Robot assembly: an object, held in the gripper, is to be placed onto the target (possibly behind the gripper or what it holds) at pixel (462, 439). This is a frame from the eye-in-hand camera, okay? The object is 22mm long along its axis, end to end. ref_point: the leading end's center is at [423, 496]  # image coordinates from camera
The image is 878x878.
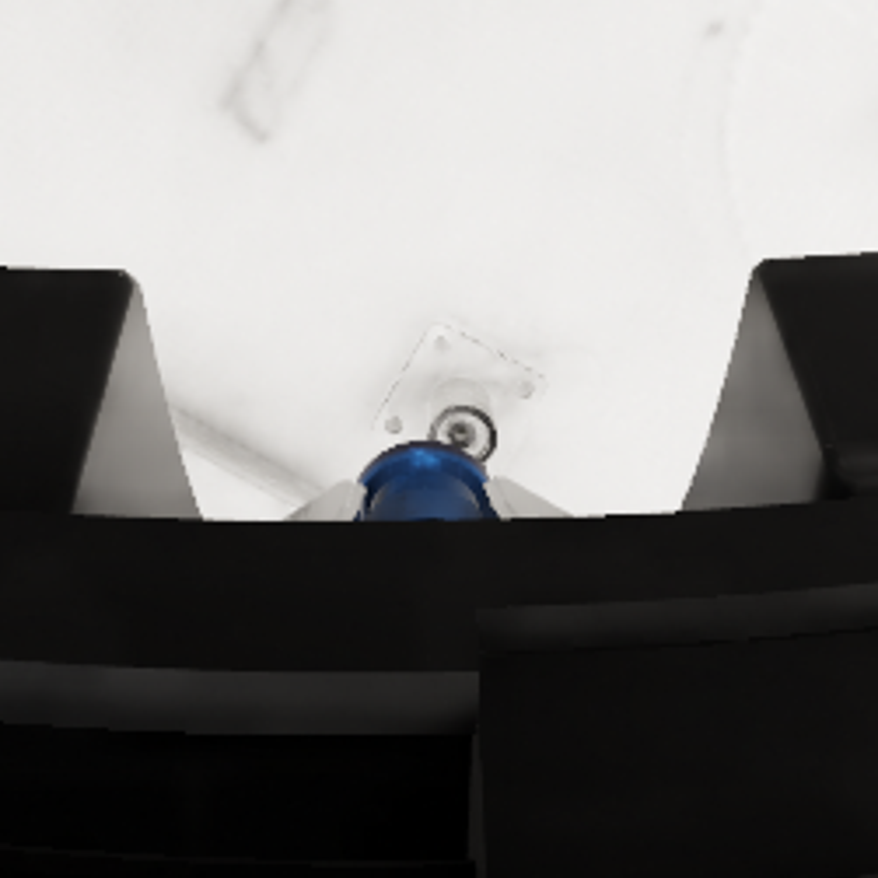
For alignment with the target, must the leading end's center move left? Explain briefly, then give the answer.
Leading end at [423, 496], target at [462, 439]
Gap along the axis ≈ 28.9 mm
Pushed straight on, it lands at [423, 424]
Its miss has a component of 38.5 px left
Scale that way ≈ 8.33 px/mm
Offset = 38.5 / 8.33 = 4.6 mm
So: no
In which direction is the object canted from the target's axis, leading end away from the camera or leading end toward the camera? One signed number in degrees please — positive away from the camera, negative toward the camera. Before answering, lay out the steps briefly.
Leading end at [423, 496]
10 mm back along its center line: [425, 548]
If it were straight, that would be at [424, 526]
The difference has a component of 22.8 px away from the camera
At about 9.38 px/mm, that's 22.8 / 9.38 = 2.4 mm
Its back end leans asin(2.4 / 10) = 14° that way, so its leading end points toward the camera
So: -14
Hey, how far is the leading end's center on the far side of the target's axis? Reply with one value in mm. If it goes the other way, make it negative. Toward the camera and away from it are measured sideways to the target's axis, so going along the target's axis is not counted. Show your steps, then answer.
Leading end at [423, 496], target at [462, 439]
Gap along the axis ≈ 28.9 mm
Pushed straight on, it lands at [423, 424]
Its miss has a component of 17.7 px toward the camera
Scale that way ≈ 7.82 px/mm
Offset = 17.7 / 7.82 = 2.3 mm
So: -2.3
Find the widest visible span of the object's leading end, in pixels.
140 px
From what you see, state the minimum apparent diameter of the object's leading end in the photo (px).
115 px
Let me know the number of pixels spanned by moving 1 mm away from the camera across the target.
7.8
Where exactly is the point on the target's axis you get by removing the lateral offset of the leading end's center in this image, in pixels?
[469, 514]
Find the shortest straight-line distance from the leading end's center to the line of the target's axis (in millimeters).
5.1 mm
